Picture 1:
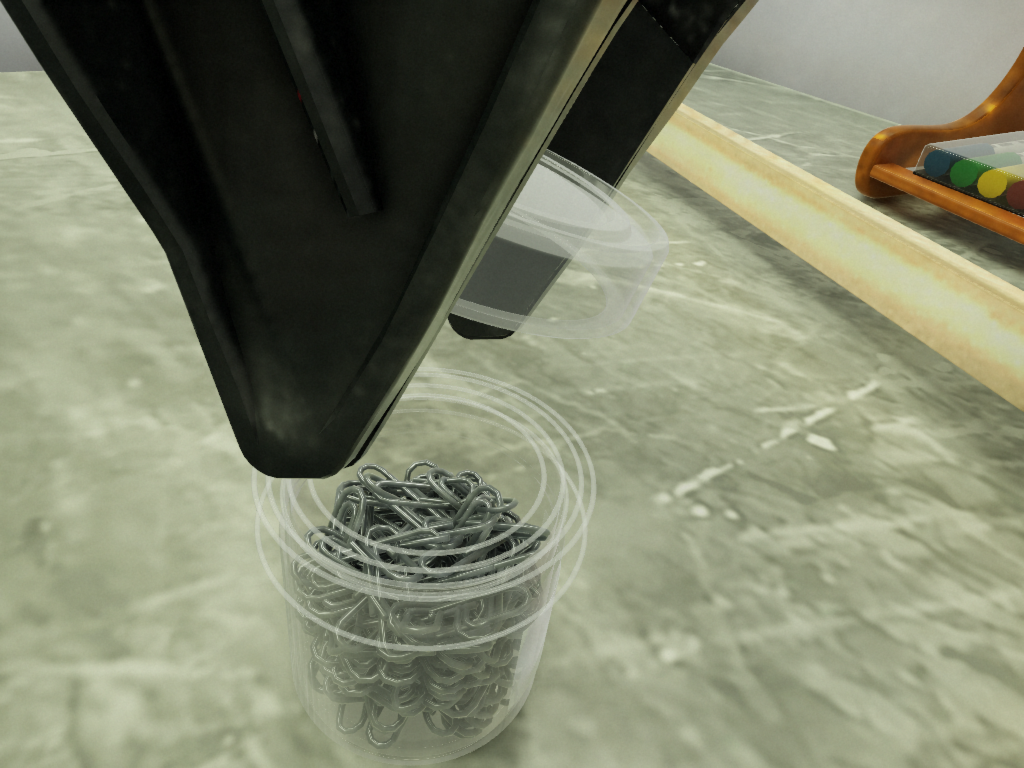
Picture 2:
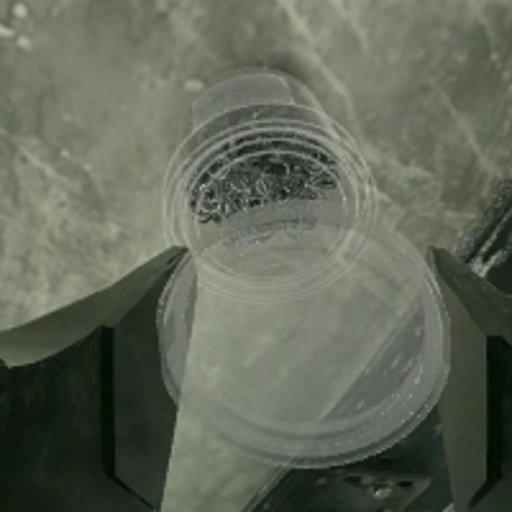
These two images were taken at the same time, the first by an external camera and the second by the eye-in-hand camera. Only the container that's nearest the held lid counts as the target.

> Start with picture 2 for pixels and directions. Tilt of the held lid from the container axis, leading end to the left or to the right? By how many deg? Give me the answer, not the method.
10 degrees right
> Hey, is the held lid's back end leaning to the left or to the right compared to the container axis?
left
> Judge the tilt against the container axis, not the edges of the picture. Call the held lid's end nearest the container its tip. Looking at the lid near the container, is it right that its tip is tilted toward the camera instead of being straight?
No
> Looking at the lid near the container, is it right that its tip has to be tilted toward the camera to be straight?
Yes
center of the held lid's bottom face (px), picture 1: [442, 228]
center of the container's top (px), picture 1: [429, 461]
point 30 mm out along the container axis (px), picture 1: [438, 312]
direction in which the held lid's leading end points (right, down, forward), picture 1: [-0.40, 0.82, 0.42]
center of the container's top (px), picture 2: [272, 220]
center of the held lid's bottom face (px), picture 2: [304, 330]
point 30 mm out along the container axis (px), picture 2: [290, 289]
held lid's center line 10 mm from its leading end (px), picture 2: [301, 354]
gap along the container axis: 44.0 mm
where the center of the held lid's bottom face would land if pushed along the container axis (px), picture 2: [274, 220]
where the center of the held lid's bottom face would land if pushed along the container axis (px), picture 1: [428, 462]
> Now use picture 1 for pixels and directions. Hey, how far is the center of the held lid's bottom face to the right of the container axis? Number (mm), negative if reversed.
-0.2
